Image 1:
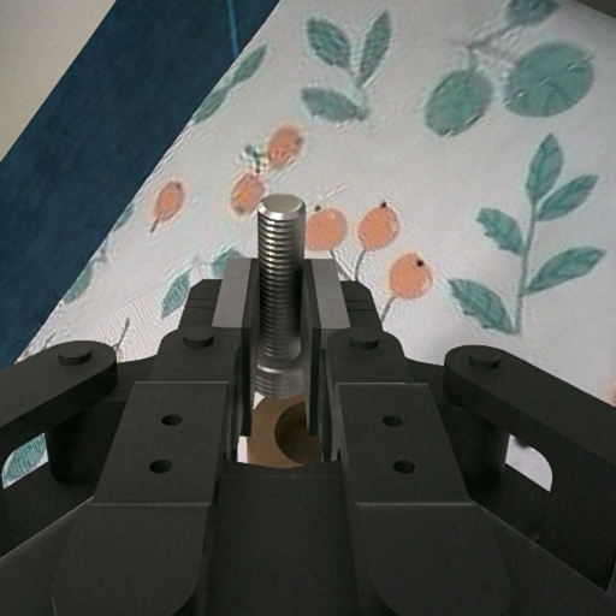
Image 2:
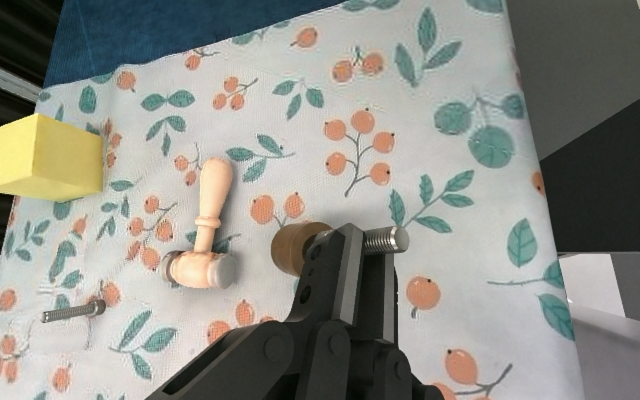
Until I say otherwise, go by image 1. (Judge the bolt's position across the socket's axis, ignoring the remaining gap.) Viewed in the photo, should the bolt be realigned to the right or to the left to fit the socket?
Right
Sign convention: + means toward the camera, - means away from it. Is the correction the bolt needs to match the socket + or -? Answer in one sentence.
The correction is -.
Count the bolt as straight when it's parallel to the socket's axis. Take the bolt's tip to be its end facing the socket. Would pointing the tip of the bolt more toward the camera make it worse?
Yes
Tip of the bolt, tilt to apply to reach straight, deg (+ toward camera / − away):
-6°
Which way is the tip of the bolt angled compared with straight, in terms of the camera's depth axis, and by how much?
Toward the camera, 6°
